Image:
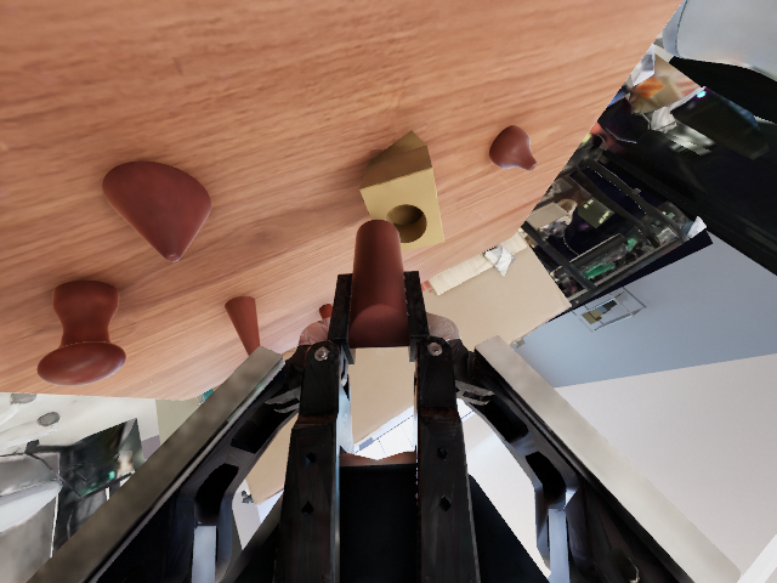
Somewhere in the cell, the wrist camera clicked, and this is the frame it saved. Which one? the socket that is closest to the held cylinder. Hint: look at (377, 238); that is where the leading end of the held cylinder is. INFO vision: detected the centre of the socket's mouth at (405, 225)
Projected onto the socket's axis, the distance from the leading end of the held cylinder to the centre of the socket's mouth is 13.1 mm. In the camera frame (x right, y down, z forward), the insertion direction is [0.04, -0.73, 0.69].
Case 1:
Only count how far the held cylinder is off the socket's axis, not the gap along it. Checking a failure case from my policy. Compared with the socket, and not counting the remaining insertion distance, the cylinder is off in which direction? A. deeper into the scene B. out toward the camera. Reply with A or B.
A
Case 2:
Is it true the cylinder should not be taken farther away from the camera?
Yes
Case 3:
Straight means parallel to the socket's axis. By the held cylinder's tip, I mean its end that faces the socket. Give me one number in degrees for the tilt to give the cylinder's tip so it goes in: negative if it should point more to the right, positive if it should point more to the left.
-5°
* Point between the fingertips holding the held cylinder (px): (379, 285)
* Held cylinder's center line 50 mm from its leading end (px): (378, 300)
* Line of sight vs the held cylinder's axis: 34°
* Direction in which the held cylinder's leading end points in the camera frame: [-0.04, -0.73, 0.68]
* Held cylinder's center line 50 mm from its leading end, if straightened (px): (369, 299)
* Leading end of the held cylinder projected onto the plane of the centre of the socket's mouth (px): (379, 227)
